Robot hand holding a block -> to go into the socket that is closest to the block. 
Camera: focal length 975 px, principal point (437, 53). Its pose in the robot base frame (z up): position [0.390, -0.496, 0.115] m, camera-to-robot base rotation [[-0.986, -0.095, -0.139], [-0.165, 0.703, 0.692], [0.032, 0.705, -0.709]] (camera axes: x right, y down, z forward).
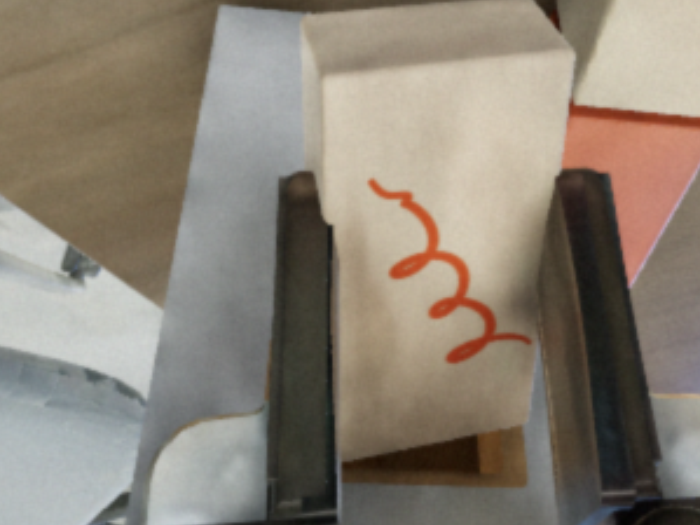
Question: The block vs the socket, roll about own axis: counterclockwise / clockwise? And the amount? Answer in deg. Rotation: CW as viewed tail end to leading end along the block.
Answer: Counterclockwise, 12°
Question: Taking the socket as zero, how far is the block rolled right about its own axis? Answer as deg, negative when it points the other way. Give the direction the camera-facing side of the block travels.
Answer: 12
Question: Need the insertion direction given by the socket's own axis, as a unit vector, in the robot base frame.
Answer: [0.00, 1.00, 0.00]
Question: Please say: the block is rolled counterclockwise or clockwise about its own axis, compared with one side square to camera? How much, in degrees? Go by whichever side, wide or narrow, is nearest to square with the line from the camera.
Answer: Counterclockwise, 17°
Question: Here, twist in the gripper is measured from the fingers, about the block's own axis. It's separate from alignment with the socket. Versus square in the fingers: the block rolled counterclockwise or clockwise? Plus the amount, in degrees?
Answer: Counterclockwise, 11°
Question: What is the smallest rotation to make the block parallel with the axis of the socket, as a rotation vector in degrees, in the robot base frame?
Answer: [-15, 0, -6]
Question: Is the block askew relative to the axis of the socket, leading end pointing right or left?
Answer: Right
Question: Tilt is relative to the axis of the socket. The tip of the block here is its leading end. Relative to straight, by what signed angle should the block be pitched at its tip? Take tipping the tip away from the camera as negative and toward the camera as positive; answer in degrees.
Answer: -13°
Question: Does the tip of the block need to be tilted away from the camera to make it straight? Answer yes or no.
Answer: yes
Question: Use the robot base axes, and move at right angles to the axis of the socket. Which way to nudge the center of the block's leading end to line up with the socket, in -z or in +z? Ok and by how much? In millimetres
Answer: -z, 0.7 mm
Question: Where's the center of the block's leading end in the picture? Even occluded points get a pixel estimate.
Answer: (418, 403)
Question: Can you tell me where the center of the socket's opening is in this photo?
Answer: (395, 409)
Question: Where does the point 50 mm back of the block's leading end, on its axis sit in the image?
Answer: (431, 107)
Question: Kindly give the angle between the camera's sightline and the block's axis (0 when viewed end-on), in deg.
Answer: 41°
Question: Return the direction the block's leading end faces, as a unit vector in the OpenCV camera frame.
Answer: [-0.04, 0.87, 0.49]
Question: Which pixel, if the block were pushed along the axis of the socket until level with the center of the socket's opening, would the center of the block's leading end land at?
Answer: (414, 414)
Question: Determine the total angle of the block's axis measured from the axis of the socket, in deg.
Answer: 17°
